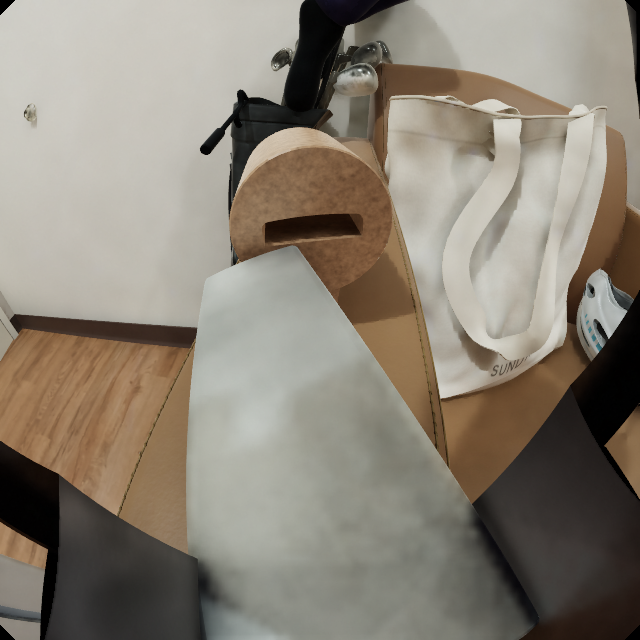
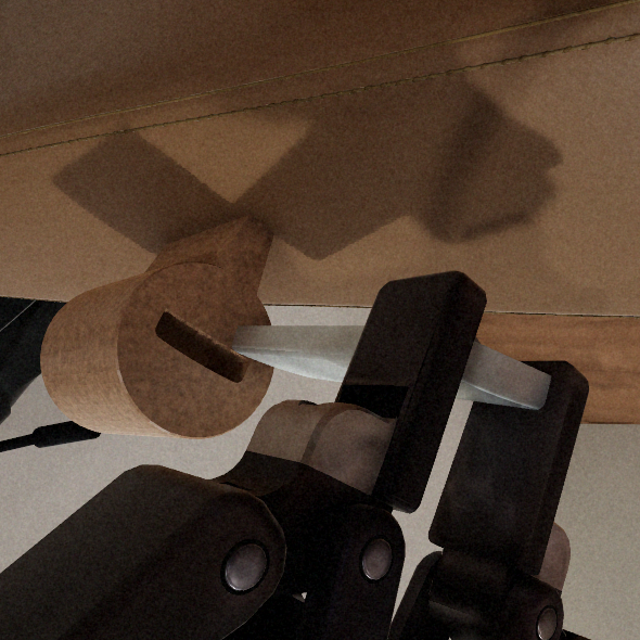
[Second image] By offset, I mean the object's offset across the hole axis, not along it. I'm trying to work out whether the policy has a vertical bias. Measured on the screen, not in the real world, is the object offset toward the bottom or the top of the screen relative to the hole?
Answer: Bottom
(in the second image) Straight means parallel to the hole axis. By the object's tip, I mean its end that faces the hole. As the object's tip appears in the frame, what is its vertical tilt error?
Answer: Tip tilted up
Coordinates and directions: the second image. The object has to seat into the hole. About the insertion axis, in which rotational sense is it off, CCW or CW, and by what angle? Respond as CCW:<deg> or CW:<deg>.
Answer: CCW:10.5
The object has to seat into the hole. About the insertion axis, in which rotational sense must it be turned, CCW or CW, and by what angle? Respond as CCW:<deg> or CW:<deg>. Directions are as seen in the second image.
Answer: CW:10.5
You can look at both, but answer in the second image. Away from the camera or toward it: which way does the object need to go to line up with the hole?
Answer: toward
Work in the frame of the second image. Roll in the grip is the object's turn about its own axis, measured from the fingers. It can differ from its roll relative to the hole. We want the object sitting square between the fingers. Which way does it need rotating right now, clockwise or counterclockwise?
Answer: It needs rotating clockwise, by 9.9°.
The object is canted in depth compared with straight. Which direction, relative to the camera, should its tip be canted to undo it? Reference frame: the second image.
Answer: Toward the camera
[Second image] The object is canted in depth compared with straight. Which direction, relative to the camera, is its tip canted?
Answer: Away from the camera
